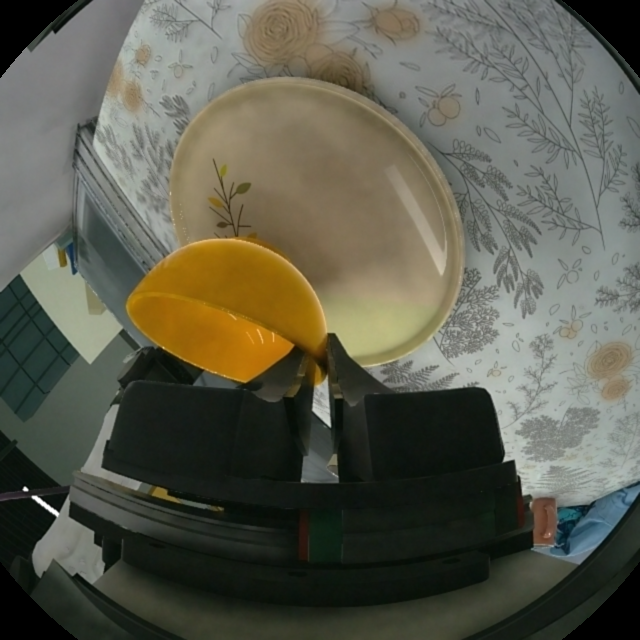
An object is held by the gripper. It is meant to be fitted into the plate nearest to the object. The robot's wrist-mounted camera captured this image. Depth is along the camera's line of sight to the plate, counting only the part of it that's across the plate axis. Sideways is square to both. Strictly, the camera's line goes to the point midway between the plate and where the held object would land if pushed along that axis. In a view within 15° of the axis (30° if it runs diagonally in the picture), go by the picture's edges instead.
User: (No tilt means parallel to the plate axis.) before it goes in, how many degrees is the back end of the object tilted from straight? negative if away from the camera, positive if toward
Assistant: -2°

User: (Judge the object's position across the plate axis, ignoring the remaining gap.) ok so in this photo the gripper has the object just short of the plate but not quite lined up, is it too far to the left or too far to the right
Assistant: too far to the left

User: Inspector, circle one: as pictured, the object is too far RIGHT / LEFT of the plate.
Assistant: Left

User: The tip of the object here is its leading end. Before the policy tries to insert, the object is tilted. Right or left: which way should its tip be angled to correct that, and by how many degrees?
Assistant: Right, 19 degrees

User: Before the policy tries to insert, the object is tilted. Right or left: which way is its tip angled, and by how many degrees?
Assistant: Left, 19 degrees

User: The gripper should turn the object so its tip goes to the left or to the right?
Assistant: So the tip goes to the right.

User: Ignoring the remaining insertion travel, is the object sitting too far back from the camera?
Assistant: Yes.

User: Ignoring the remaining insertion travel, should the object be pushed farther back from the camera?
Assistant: No.

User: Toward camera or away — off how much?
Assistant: 10.6 mm away from the camera.
